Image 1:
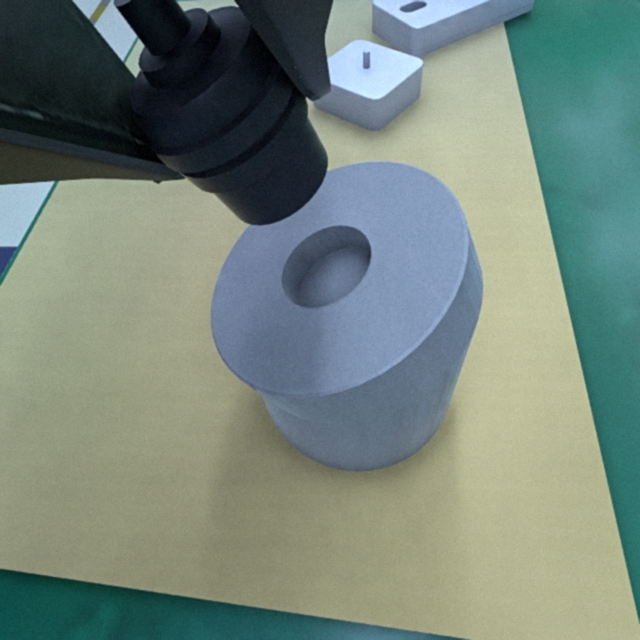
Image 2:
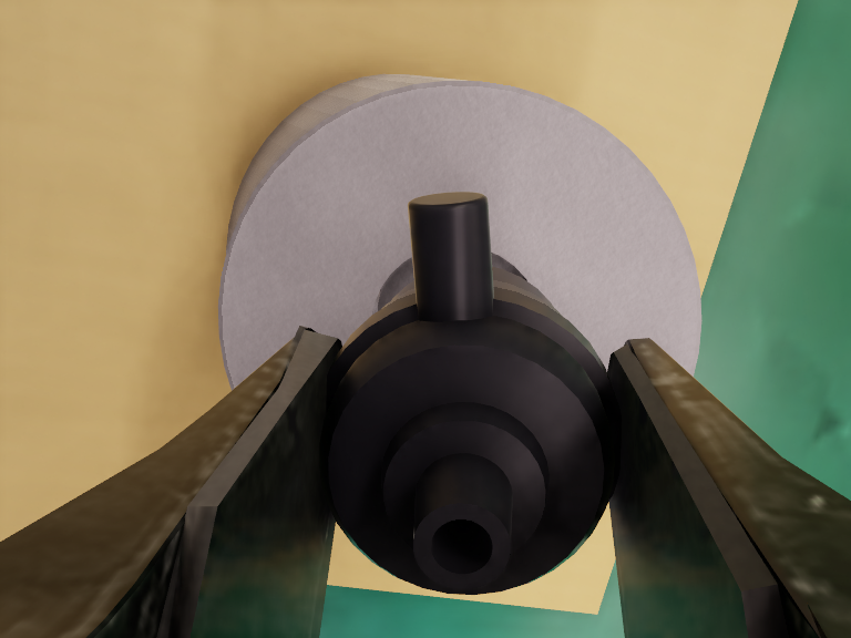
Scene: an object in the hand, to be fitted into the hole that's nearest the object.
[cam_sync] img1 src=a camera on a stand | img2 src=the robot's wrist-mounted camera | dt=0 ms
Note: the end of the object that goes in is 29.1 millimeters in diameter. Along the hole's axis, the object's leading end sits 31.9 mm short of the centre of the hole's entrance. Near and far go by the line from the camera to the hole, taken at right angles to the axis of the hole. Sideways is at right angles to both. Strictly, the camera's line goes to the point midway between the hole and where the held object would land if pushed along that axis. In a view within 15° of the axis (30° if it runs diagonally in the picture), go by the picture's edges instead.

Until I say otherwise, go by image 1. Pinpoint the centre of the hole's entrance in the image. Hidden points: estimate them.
(324, 264)
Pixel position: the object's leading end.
(278, 179)
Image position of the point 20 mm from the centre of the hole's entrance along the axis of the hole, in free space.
(293, 223)
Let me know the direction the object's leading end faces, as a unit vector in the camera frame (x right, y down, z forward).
[0.43, 0.43, 0.79]
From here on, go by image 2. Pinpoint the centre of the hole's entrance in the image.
(456, 329)
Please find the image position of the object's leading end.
(469, 361)
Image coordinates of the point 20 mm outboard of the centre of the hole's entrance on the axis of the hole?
(453, 361)
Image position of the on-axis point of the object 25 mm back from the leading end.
(466, 433)
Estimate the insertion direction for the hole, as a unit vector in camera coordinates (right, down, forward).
[0.06, -0.24, 0.97]
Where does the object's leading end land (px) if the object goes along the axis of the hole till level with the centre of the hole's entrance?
(471, 309)
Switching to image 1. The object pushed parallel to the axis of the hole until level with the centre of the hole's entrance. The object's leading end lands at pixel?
(330, 252)
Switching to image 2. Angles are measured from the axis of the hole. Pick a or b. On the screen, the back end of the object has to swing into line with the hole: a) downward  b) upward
b
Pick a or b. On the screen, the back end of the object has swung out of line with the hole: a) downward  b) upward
a
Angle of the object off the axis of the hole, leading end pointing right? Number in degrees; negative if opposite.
0
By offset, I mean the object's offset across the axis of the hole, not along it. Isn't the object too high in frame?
Yes
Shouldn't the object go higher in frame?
No
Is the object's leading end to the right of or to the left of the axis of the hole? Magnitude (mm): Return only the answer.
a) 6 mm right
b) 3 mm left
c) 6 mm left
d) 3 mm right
d
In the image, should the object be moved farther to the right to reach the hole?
No
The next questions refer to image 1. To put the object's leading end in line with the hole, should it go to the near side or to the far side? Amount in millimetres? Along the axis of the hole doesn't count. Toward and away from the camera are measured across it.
3 mm to the near side
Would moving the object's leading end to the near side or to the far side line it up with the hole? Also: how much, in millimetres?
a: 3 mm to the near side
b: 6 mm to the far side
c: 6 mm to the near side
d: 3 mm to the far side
a
